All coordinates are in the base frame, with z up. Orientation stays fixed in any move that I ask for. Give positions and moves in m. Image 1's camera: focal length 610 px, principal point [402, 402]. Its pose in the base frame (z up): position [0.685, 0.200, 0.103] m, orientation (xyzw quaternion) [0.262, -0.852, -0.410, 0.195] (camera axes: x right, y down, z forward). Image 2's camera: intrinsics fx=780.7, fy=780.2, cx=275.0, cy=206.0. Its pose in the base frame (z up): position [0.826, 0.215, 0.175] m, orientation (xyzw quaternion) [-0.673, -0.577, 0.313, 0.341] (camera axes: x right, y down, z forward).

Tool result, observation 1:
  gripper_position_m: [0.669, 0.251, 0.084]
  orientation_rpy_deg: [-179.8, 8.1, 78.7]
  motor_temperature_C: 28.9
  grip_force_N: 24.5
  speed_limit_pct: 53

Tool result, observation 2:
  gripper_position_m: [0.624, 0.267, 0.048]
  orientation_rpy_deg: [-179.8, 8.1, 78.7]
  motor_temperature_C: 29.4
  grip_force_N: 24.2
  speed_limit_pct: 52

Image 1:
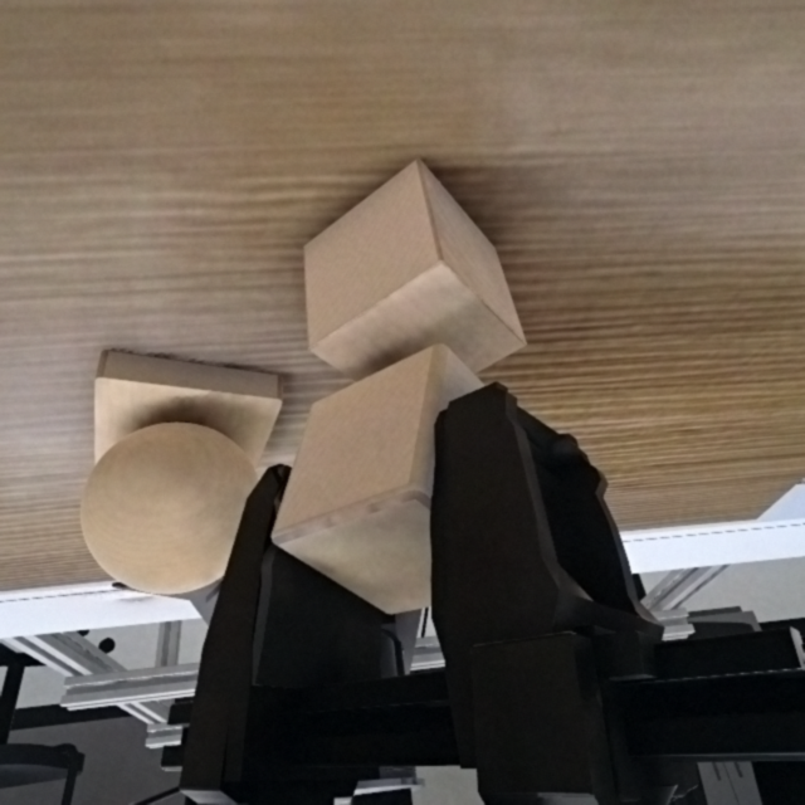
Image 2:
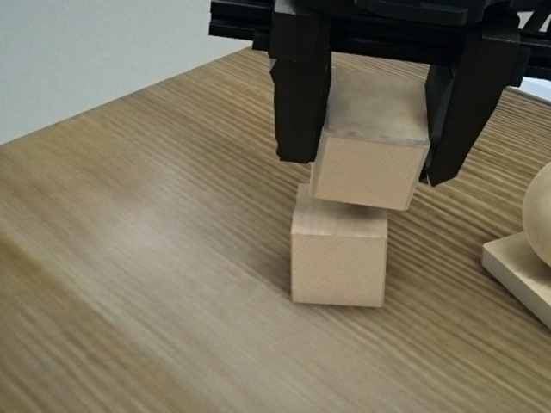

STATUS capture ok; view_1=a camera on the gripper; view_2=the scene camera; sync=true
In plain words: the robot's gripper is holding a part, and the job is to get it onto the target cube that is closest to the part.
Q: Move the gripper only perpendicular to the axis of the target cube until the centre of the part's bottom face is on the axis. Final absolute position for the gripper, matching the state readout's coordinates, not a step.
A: [0.629, 0.260, 0.048]
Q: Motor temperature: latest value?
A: 29.4 C
